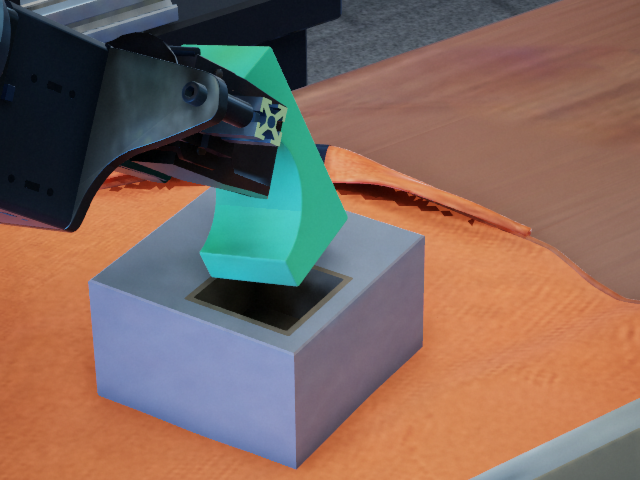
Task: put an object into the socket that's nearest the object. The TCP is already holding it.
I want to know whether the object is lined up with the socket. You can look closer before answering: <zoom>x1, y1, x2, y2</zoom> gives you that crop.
<zoom>170, 120, 480, 430</zoom>
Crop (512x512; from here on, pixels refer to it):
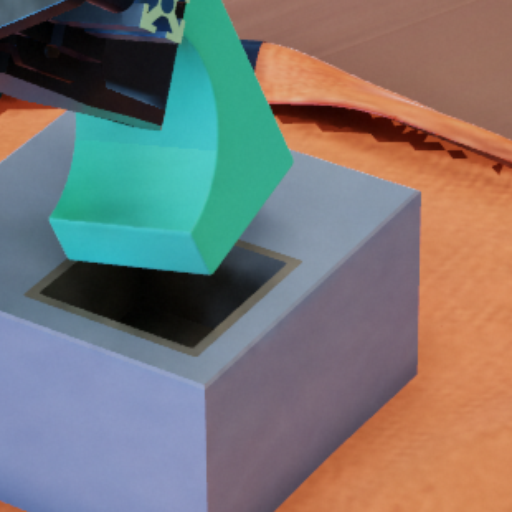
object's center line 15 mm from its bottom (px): [149, 144]

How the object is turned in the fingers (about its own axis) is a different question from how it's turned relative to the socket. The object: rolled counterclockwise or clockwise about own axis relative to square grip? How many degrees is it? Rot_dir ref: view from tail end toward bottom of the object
counterclockwise, 1°

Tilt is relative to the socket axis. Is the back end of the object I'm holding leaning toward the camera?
Yes.

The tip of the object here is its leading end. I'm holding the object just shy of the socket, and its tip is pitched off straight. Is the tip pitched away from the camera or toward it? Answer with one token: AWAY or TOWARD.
AWAY
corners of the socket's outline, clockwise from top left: [38, 293], [136, 211], [287, 263], [192, 348]
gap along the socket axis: 10.0 mm
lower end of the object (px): [182, 212]
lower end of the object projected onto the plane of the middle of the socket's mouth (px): [183, 261]
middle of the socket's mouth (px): [163, 278]
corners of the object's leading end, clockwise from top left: [155, 150], [296, 162], [211, 278], [68, 262]

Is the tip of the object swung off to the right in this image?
Yes.

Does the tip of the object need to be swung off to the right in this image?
No.

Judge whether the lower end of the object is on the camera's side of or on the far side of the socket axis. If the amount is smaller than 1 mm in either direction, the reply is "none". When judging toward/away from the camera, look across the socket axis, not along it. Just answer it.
far side

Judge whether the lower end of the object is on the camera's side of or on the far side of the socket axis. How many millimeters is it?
far side, 4.8 mm
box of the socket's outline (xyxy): [38, 211, 287, 348]
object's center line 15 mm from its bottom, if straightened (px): [180, 136]
